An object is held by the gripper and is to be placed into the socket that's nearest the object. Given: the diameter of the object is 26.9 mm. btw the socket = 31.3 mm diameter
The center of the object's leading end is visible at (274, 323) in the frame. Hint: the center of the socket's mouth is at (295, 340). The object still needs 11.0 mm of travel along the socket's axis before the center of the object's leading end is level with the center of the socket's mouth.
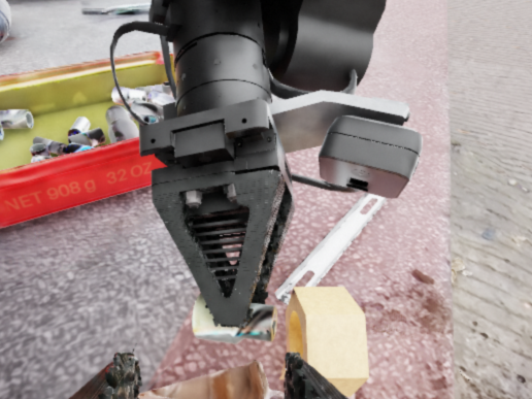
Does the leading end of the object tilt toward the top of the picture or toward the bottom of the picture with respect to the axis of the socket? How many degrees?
7° down
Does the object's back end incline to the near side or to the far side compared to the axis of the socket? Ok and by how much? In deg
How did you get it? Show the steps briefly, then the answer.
If it were straight, the object would be seen about 80° from end-on
It's seen about 99° from end-on
Its back end leans 99 - 80 = 19° to the far side, so its leading end points to the near side
So: 19° to the far side
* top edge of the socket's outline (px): (293, 310)
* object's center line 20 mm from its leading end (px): (238, 319)
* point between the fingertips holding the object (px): (237, 324)
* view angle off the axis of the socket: 77°
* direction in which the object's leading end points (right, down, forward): [0.94, 0.05, -0.33]
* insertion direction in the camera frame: [1.00, 0.00, 0.00]
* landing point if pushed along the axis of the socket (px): (294, 323)
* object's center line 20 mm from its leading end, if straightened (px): (237, 323)
